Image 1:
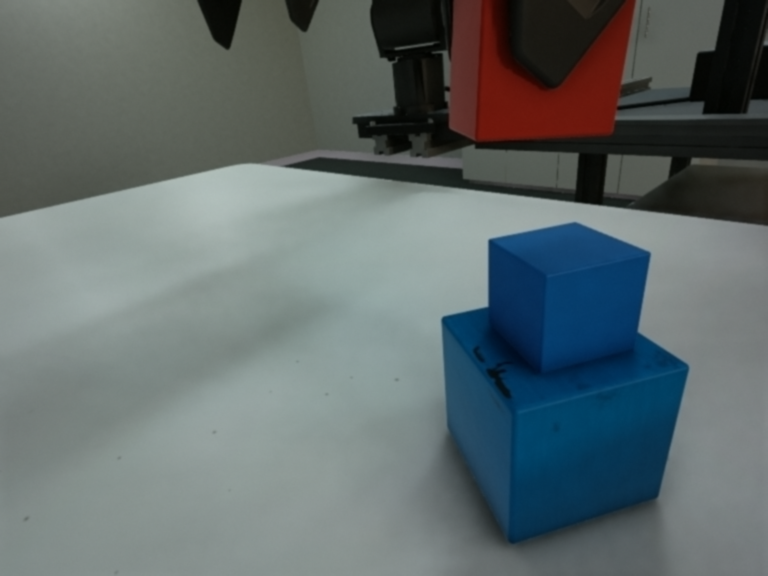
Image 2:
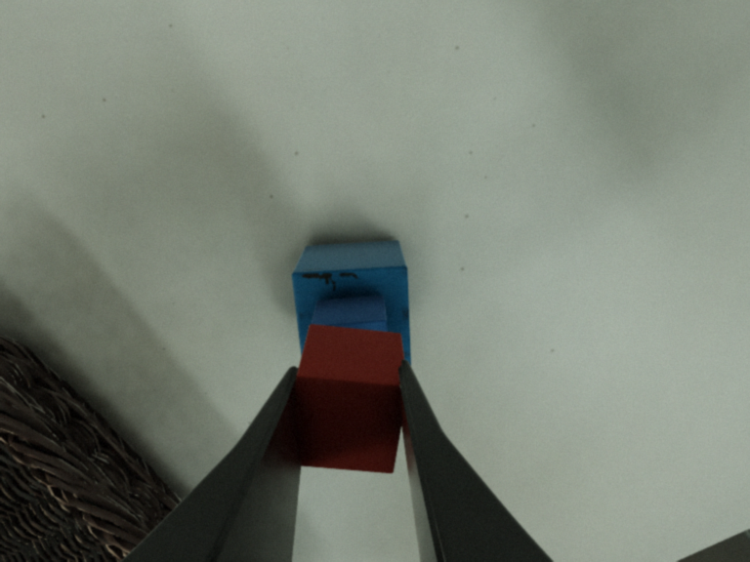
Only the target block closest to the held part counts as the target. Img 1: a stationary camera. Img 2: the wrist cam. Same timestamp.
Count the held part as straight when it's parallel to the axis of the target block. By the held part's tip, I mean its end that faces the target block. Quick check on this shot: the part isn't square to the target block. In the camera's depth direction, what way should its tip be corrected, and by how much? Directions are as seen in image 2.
Away from the camera, 4°
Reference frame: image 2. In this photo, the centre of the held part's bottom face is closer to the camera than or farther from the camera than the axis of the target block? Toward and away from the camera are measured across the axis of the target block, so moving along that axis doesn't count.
Closer
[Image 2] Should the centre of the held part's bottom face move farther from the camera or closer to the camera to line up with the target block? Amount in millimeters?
12.4 mm farther
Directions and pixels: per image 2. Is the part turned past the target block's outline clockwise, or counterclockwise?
clockwise
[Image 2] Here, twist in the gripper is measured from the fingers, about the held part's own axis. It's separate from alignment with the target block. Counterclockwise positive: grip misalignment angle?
-10°
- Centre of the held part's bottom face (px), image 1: (521, 131)
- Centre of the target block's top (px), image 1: (562, 244)
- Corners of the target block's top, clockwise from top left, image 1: (486, 238), (576, 219), (653, 251), (545, 276)
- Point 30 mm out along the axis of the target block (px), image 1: (571, 126)
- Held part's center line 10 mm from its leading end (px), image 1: (525, 85)
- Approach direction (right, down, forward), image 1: [0.11, 0.89, 0.44]
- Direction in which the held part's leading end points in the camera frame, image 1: [0.04, 0.90, 0.43]
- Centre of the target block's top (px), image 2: (351, 358)
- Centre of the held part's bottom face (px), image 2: (351, 367)
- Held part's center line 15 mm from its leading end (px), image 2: (349, 396)
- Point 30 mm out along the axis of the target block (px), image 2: (348, 401)
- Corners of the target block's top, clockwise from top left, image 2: (309, 326), (386, 320), (392, 388), (318, 394)
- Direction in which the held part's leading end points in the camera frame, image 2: [-0.01, -0.38, 0.93]
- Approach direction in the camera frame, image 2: [-0.01, -0.31, 0.95]
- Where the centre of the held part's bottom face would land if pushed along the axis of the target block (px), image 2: (353, 329)
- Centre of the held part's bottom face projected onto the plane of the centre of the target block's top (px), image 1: (517, 250)
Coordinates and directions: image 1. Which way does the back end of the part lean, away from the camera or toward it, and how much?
Away from the camera, 2 degrees.
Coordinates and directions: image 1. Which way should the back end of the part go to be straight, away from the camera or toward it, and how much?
Toward the camera, 2 degrees.
